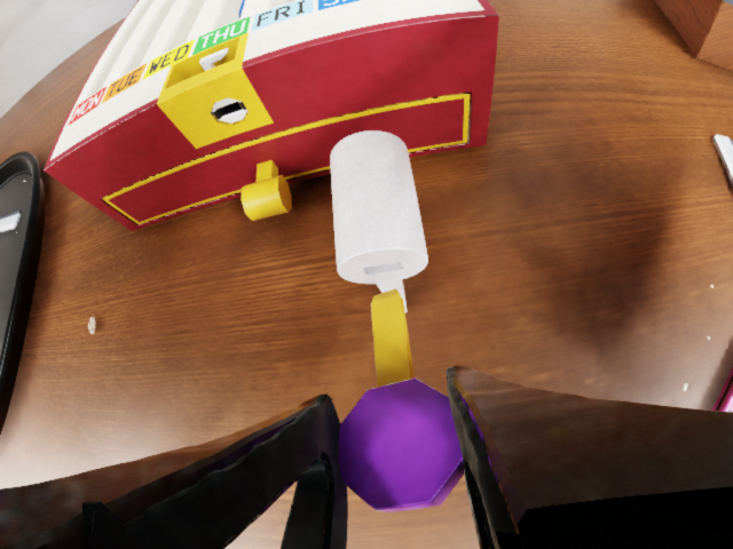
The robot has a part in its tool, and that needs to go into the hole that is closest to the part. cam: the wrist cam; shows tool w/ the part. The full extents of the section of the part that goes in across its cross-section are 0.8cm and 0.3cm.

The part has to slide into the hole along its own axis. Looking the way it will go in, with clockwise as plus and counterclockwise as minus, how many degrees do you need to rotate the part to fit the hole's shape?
+12°
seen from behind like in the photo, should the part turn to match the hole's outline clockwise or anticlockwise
clockwise
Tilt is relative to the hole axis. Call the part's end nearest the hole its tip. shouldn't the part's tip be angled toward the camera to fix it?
yes
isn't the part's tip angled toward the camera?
no
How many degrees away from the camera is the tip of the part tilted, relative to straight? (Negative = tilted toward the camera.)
23°
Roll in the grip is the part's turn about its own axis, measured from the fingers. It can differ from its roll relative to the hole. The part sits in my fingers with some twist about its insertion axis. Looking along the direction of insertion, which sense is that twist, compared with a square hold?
Counterclockwise
